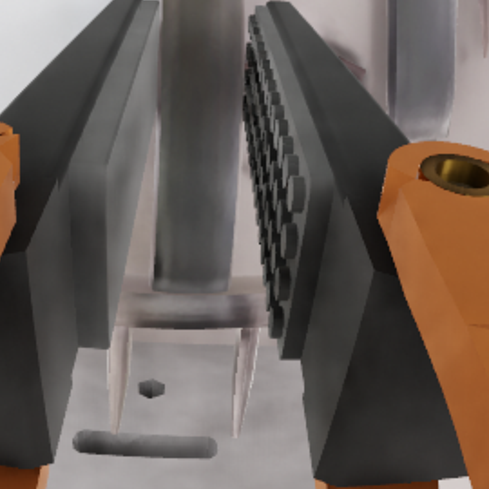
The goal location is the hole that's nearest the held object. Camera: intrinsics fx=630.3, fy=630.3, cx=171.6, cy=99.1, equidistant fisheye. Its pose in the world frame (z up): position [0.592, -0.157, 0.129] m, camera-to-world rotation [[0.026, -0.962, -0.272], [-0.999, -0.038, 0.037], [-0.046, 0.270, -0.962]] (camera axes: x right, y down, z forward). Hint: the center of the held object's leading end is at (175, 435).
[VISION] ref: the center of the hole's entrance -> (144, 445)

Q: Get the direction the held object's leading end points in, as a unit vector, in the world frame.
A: [-0.97, 0.01, 0.24]
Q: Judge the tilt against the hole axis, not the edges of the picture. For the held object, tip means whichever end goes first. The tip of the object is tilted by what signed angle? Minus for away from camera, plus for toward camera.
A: +14°
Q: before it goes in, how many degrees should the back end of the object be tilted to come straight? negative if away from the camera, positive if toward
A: +14°
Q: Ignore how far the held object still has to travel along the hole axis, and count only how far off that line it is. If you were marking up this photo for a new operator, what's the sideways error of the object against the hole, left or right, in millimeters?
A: Right, 6 mm
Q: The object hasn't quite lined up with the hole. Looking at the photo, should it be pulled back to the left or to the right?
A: It should be pulled back to the left.
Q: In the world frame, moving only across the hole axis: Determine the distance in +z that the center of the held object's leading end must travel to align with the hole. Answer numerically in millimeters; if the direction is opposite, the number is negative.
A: 0
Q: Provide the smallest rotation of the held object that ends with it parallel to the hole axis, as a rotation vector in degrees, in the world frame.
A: [0, -14, 1]
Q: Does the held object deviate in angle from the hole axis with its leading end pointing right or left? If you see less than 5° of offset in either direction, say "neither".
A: neither
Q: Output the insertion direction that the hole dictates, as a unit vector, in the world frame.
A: [-1.00, 0.00, 0.00]
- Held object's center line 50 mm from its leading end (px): (187, 198)
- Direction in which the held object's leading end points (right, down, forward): [-0.04, 1.00, 0.03]
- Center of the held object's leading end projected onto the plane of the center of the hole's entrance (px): (174, 448)
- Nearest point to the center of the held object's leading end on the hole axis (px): (144, 433)
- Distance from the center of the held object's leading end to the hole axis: 6 mm
